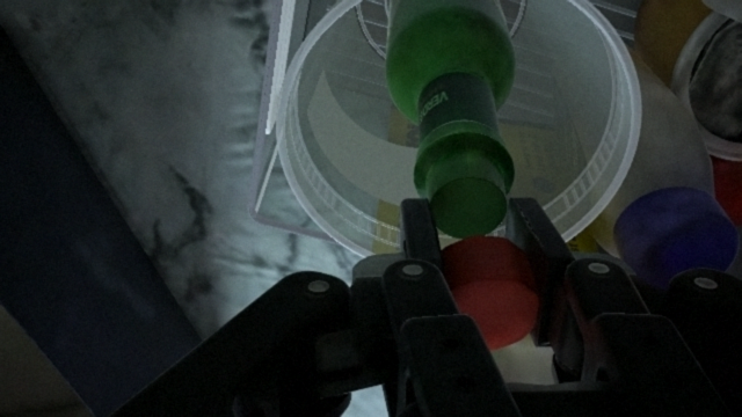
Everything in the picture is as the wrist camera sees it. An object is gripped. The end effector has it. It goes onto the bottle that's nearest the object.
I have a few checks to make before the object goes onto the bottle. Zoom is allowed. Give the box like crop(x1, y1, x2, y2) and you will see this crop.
crop(350, 150, 610, 410)
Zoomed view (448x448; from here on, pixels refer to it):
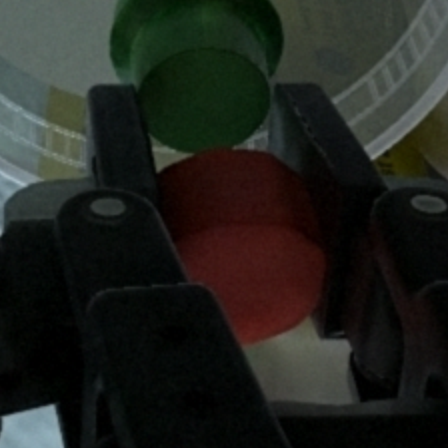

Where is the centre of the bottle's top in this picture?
(202, 103)

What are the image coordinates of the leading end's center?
(220, 212)

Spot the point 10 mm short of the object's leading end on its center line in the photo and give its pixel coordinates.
(233, 263)

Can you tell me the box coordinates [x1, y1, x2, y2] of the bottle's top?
[135, 48, 271, 155]

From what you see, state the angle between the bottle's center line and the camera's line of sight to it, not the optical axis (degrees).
37 deg

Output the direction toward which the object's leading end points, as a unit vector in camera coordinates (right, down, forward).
[-0.03, -0.59, 0.81]

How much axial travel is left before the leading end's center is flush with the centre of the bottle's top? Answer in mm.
21.0 mm

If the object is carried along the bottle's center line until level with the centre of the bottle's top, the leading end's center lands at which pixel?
(209, 118)

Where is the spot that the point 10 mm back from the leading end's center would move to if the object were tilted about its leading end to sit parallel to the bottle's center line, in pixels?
(226, 264)

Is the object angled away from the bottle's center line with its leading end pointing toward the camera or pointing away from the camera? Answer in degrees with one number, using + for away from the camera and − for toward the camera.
0

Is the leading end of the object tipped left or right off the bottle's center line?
Left

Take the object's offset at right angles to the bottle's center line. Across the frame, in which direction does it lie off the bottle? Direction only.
right

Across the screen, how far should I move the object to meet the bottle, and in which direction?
0.8 mm to the left

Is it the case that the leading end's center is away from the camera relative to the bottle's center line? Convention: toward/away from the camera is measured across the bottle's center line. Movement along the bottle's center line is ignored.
Yes
